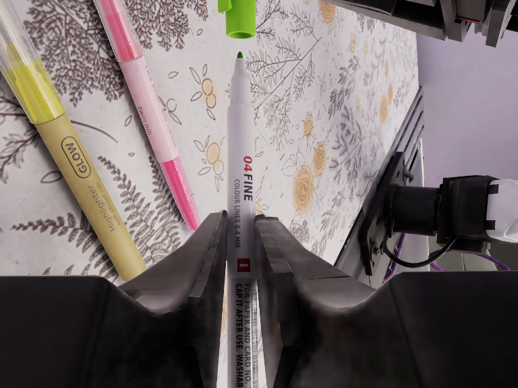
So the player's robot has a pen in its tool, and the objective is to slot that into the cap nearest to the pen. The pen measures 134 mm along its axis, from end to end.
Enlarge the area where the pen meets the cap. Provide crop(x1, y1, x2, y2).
crop(190, 0, 310, 120)
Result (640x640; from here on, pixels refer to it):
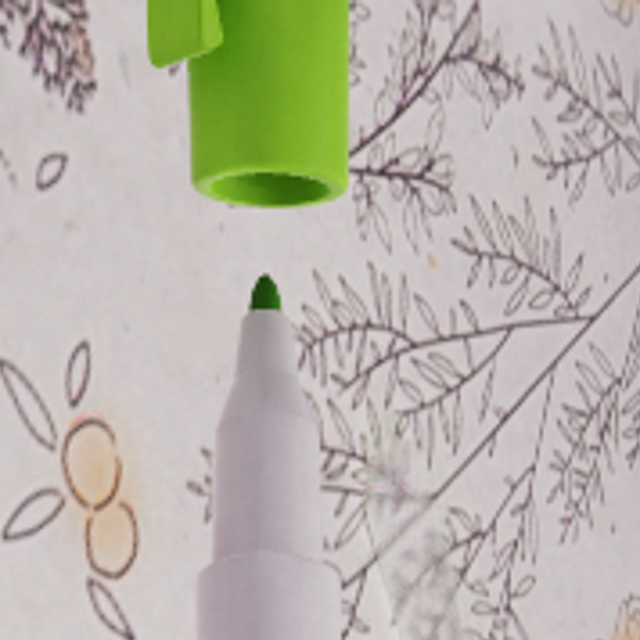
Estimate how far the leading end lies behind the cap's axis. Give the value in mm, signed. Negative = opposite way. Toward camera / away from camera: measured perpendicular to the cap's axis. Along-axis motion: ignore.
3.8
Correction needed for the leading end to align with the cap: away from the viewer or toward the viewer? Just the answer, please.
toward
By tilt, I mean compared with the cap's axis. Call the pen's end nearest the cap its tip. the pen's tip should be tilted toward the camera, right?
yes
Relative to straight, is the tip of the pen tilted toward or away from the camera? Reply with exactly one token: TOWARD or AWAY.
AWAY
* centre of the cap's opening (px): [269, 188]
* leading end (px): [265, 275]
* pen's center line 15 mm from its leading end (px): [266, 467]
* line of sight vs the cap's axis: 76.7 degrees
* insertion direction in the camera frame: [0.00, -0.99, -0.13]
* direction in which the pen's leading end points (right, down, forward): [-0.02, -0.98, 0.20]
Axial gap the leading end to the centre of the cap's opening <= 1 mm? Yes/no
no
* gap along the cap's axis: 5.2 mm
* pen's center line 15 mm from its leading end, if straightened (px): [266, 486]
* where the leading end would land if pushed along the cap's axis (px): [264, 200]
